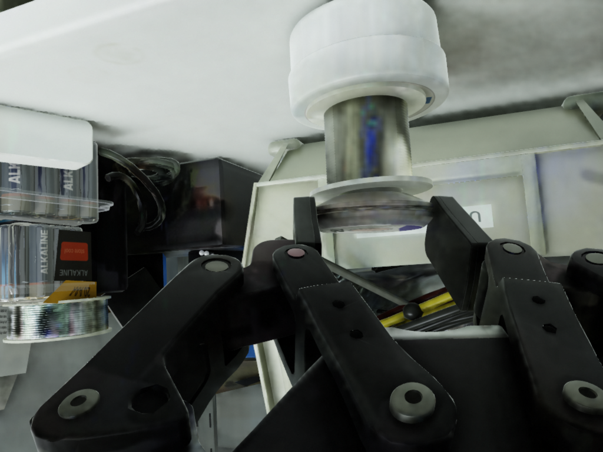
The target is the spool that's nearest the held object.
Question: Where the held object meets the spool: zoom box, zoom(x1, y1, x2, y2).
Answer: zoom(230, 110, 470, 350)
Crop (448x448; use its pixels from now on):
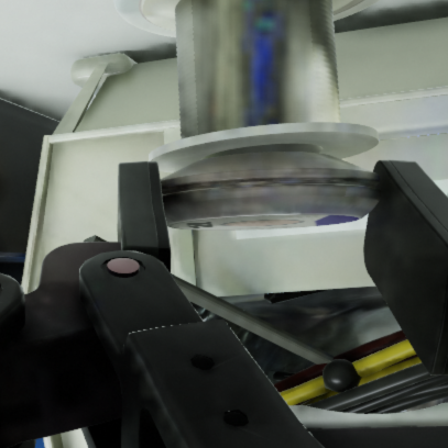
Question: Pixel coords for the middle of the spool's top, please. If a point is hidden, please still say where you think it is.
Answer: [260, 156]
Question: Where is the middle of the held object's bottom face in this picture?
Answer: [261, 162]
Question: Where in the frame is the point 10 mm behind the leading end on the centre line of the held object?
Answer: [263, 216]
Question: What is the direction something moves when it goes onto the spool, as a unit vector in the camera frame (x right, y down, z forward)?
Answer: [-0.06, -0.99, 0.10]
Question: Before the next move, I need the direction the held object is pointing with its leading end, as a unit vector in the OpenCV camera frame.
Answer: [-0.03, -1.00, 0.09]
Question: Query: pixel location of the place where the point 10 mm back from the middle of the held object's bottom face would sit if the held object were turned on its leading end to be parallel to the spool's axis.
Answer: [265, 216]
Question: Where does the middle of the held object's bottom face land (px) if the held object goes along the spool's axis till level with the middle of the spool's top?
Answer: [261, 153]
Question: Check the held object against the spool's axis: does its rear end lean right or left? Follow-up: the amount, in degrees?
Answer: 1.8° left
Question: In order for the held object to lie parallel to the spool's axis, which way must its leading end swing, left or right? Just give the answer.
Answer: Left
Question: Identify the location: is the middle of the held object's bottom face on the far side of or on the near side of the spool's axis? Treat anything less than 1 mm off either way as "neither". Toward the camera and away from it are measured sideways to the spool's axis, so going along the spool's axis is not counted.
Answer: Near side
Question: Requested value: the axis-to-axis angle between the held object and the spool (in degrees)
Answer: 1.9
